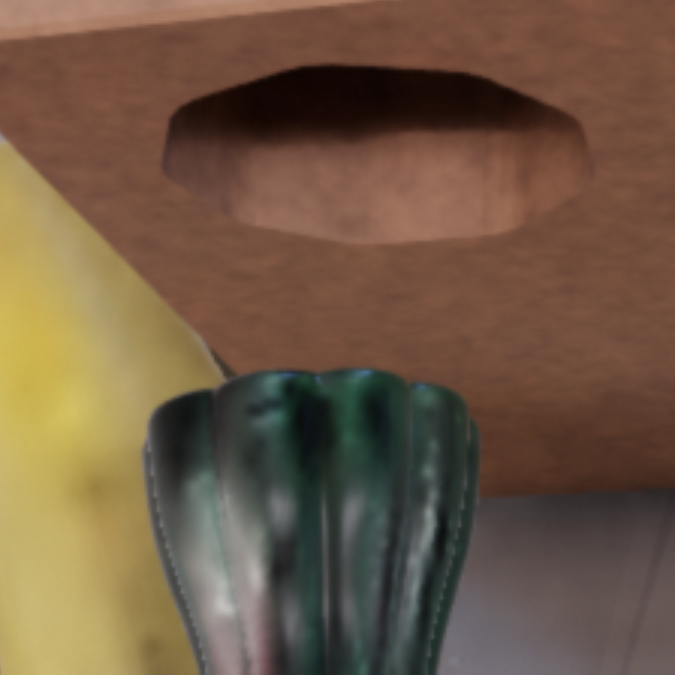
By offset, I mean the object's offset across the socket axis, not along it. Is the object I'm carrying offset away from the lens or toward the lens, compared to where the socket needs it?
It's offset away from the lens.
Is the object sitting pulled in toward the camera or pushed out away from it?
Pushed out away from the camera, 11.5 mm.
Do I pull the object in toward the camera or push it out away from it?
Pull it in toward the camera, 11.5 mm.
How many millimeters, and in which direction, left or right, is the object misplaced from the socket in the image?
3.6 mm, left
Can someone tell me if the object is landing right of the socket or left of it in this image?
It's landing left of it.
